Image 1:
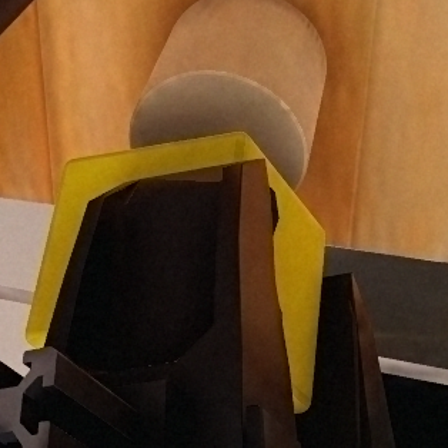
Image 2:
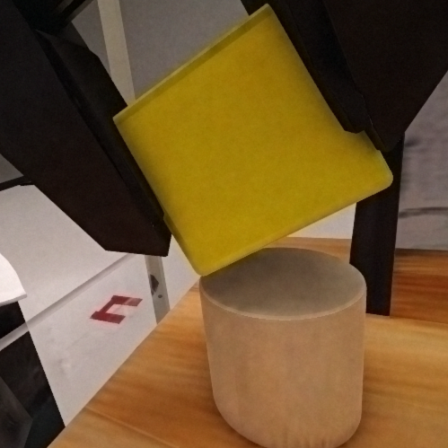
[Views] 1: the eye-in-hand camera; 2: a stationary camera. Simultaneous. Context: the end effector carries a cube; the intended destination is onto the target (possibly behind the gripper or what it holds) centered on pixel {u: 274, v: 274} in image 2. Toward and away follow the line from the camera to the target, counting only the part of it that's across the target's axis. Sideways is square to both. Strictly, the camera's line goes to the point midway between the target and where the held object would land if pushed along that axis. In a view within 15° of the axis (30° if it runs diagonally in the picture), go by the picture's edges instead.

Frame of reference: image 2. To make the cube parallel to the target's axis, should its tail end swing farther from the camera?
no
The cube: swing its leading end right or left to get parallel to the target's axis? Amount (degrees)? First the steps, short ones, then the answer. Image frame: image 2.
Leading end at (273, 217)
20 mm back along its center line: (217, 121)
If it were straight, that would be at (266, 101)
The difference has a component of 51.2 px left
At about 6.31 px/mm, that's 51.2 / 6.31 = 8.1 mm
Its tail end leans asin(8.1 / 20) = 24° that way, so its leading end points right
Answer: left, 24 deg
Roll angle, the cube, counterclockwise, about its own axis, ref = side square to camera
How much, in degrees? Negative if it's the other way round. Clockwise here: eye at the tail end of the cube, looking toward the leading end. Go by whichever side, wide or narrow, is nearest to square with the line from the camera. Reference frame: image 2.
+2
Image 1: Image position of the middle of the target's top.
(215, 151)
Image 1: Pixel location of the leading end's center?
(197, 193)
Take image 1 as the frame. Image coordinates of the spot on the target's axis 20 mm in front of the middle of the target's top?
(189, 229)
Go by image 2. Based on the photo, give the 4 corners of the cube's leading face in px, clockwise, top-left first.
(203, 234), (329, 167), (401, 184), (199, 281)
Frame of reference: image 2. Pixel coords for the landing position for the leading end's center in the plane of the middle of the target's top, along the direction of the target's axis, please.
(276, 273)
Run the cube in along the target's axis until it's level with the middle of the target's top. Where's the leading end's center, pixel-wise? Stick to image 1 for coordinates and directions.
(211, 150)
